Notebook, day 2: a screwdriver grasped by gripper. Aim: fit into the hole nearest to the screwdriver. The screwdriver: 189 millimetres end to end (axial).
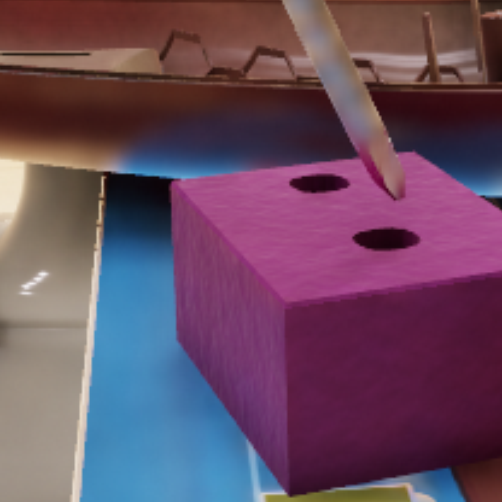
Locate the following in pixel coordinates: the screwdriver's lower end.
(399, 199)
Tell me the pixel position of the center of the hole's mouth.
(386, 238)
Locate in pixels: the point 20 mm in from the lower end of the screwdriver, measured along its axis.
(339, 74)
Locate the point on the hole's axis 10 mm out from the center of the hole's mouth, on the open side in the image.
(386, 167)
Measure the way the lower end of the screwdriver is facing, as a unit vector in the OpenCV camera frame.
[0.41, 0.82, 0.39]
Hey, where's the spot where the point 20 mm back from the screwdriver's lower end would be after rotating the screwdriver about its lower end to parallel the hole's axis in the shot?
(398, 53)
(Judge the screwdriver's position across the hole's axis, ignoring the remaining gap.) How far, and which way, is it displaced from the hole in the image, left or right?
2 mm right
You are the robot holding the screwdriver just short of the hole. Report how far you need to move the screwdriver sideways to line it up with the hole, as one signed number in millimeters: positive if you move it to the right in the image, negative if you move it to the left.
-2 mm
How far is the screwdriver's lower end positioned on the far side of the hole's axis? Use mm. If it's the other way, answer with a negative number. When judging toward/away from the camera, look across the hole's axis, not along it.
+1
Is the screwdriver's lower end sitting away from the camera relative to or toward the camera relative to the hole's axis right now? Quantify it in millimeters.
Away, 1 mm
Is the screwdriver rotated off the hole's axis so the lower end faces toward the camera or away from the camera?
Away
